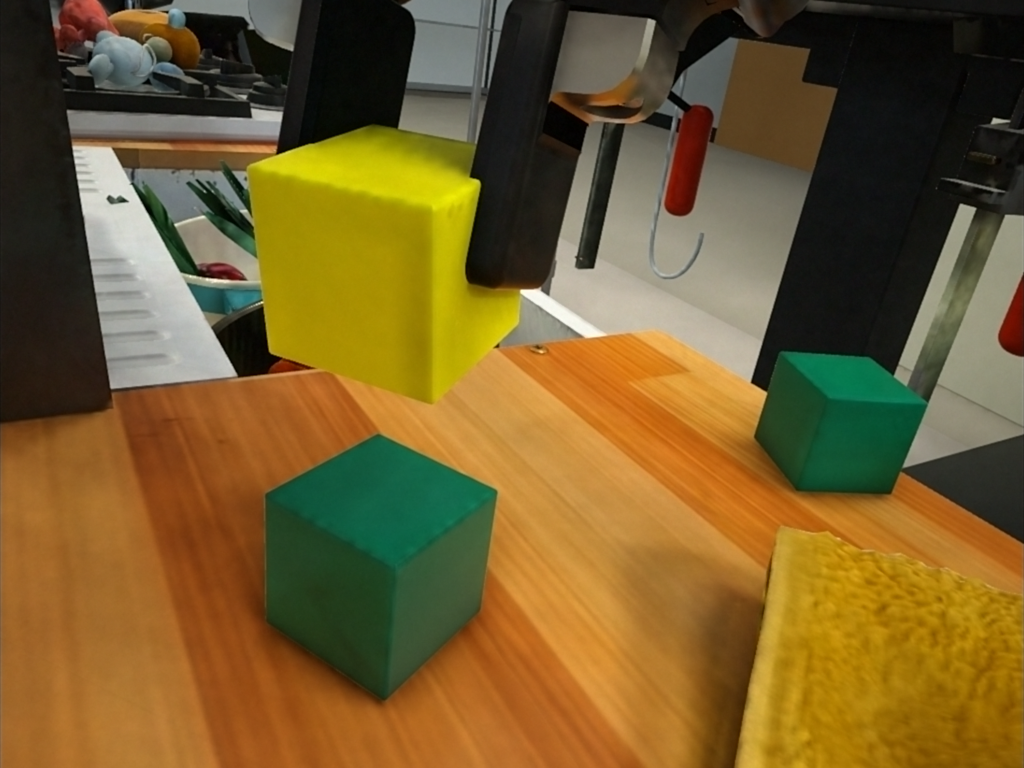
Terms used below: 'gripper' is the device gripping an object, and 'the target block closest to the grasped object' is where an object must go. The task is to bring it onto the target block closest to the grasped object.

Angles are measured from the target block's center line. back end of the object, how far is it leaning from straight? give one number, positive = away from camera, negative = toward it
-5°
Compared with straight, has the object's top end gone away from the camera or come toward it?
Toward
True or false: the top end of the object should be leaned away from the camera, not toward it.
True
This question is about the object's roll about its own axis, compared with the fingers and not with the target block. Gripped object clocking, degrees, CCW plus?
+2°
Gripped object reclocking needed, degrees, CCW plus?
-2°
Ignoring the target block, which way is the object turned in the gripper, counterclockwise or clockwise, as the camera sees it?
It's turned counterclockwise in the gripper.
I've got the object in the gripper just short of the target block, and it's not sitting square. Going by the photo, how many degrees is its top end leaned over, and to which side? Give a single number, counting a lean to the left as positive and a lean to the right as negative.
5°
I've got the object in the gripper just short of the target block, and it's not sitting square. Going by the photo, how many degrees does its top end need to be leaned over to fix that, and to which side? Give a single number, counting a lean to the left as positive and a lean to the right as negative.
-5°
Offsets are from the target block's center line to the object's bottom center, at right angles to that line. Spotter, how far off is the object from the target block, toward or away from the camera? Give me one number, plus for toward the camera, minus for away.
-2 mm
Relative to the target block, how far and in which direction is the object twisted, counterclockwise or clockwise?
It's twisted 8° counterclockwise.
